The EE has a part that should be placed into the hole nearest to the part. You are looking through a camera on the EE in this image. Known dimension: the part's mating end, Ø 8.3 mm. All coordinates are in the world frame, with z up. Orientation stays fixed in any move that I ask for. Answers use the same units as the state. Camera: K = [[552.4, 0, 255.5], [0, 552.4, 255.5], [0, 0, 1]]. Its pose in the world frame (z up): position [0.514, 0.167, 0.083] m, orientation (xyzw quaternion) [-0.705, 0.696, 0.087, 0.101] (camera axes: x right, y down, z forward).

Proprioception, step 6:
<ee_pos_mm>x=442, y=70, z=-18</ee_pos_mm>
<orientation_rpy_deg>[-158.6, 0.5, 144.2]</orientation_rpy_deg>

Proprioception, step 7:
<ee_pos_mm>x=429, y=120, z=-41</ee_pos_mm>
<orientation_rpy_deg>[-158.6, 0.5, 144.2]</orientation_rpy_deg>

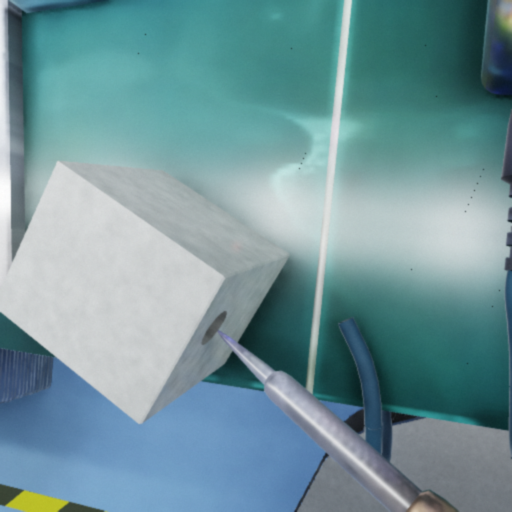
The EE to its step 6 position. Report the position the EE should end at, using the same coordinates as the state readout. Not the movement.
x=442, y=70, z=-18
